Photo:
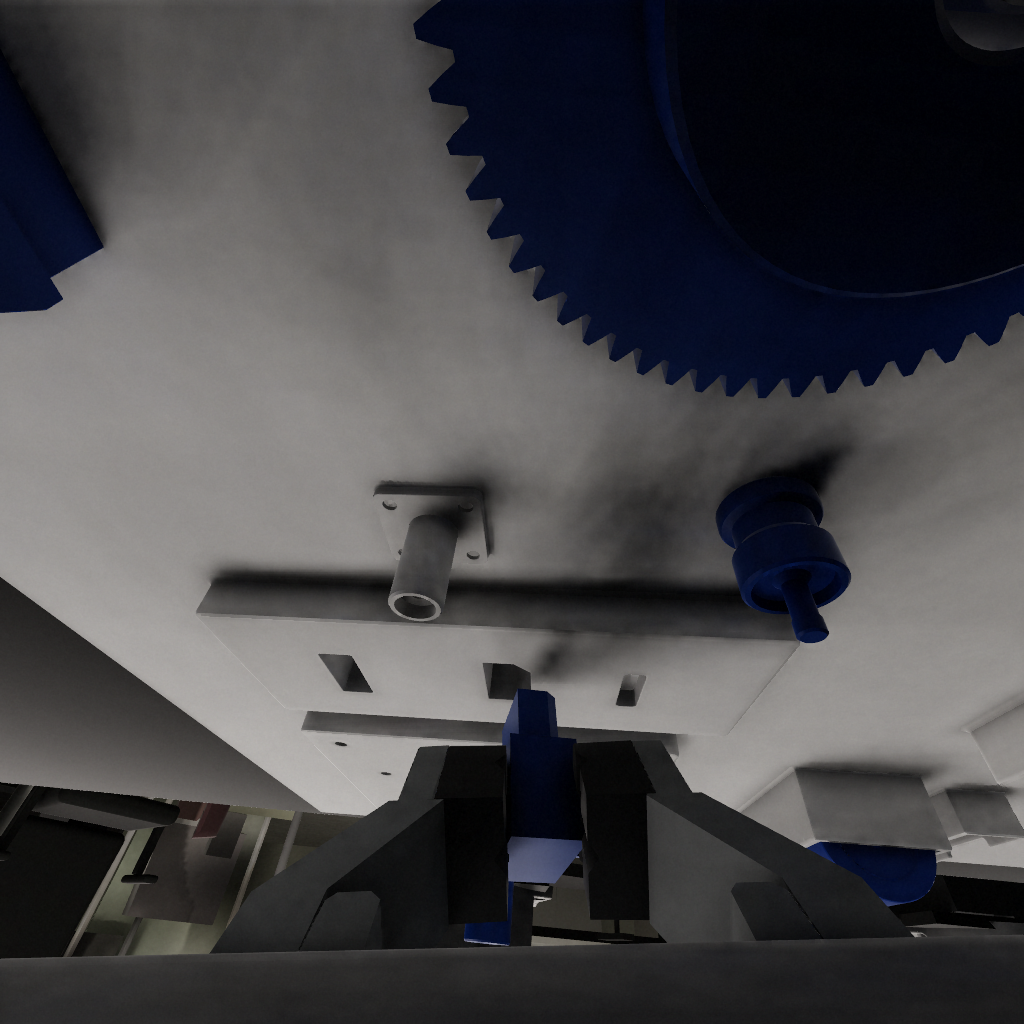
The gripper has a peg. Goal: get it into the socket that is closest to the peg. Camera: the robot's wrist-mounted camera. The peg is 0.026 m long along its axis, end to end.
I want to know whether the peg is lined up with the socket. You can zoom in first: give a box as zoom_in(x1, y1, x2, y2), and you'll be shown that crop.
zoom_in(390, 600, 720, 930)
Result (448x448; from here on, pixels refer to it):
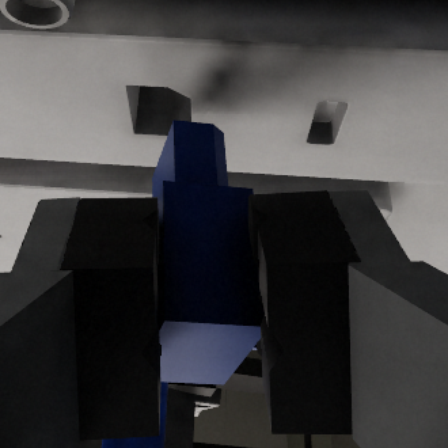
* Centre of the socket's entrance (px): (160, 113)
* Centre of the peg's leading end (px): (188, 152)
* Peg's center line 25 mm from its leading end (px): (196, 342)
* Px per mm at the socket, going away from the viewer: 2.6
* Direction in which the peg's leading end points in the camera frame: [-0.01, -0.62, 0.79]
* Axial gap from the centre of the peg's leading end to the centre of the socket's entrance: 7.5 mm
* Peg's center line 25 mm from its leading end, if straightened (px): (178, 350)
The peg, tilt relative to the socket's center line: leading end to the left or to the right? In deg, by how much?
Left, 5 degrees
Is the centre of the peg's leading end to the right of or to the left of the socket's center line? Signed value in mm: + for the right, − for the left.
+4.8
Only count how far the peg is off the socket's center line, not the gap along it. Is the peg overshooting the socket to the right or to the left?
right
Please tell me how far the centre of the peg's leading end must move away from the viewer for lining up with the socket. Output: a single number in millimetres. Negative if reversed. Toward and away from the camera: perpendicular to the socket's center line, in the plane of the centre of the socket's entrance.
+4.0
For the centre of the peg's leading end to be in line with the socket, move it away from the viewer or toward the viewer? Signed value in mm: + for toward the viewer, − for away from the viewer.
-4.0
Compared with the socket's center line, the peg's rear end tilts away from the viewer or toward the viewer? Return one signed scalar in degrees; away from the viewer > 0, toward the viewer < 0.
-9
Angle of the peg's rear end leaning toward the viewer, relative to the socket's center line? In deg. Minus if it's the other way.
+9
